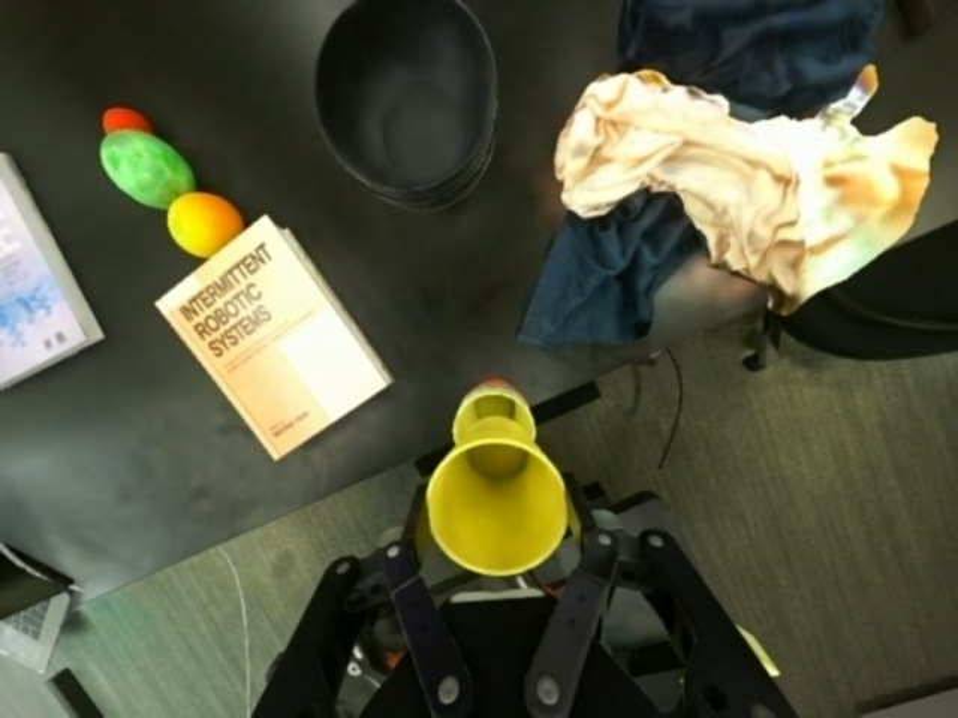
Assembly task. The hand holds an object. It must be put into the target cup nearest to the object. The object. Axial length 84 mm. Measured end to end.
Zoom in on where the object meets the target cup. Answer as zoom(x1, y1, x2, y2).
zoom(410, 370, 610, 570)
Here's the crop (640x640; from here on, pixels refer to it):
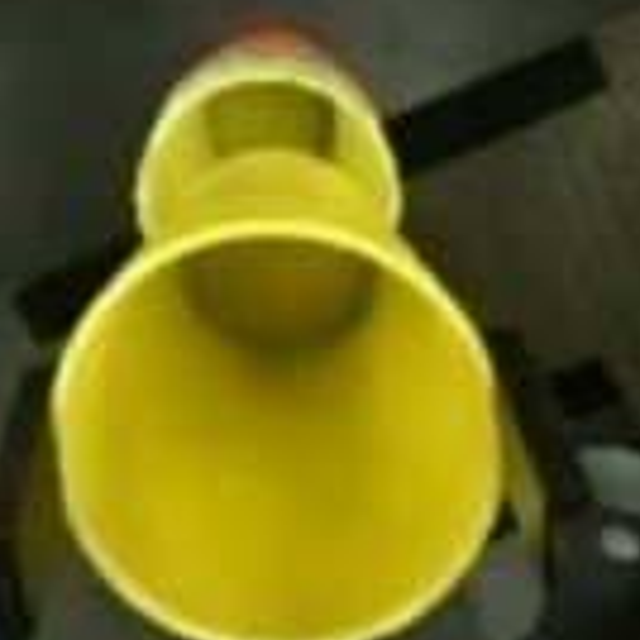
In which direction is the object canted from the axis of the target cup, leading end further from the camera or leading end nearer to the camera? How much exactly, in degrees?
2 degrees further
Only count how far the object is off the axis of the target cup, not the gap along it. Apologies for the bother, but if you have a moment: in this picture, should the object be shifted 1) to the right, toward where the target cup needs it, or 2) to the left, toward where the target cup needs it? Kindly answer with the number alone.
2
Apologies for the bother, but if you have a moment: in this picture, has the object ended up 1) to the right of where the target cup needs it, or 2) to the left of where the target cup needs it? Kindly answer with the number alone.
1
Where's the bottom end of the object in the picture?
(275, 252)
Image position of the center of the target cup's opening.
(267, 200)
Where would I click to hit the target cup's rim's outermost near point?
(269, 79)
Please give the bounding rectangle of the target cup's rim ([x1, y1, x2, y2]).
[145, 80, 391, 316]
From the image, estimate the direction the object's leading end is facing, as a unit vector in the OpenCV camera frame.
[0.06, -0.09, 0.99]
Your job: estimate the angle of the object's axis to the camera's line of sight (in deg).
22
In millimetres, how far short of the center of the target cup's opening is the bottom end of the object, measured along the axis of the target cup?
Can't tell exactly at this size: about 19 to 49 mm. A closer look would help.
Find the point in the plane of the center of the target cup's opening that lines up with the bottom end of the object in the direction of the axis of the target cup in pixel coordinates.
(276, 199)
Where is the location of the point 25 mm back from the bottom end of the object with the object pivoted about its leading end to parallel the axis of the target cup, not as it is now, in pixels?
(275, 298)
